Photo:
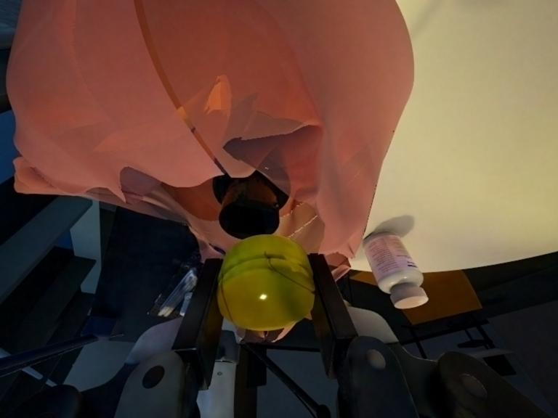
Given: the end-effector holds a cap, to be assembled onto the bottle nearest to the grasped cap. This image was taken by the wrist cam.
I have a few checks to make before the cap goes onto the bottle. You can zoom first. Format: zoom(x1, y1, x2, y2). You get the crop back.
zoom(180, 180, 350, 350)
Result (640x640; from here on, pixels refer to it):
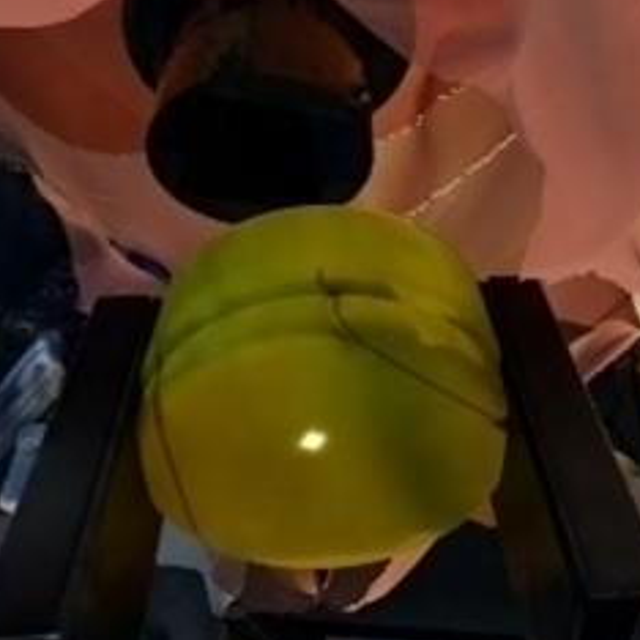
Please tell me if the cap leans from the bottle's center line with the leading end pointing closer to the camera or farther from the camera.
farther
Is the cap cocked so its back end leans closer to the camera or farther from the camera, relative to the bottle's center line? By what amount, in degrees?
15° closer
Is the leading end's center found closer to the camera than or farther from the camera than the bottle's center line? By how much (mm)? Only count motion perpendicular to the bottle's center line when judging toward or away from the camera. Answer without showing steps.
2.6 mm farther
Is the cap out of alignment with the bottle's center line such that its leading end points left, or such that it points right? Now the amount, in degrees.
0°
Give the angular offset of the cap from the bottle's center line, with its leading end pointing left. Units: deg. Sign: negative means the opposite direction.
0
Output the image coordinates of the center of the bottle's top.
(261, 158)
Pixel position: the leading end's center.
(325, 337)
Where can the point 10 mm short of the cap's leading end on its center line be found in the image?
(325, 405)
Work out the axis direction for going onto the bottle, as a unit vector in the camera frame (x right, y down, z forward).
[-0.05, -0.69, 0.72]
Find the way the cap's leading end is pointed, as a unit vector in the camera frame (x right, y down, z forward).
[-0.06, -0.49, 0.87]
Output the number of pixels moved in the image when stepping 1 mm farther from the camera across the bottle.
4.7
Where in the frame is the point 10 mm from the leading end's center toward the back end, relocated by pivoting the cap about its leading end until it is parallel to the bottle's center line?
(325, 418)
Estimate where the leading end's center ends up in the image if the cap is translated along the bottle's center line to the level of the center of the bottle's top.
(325, 172)
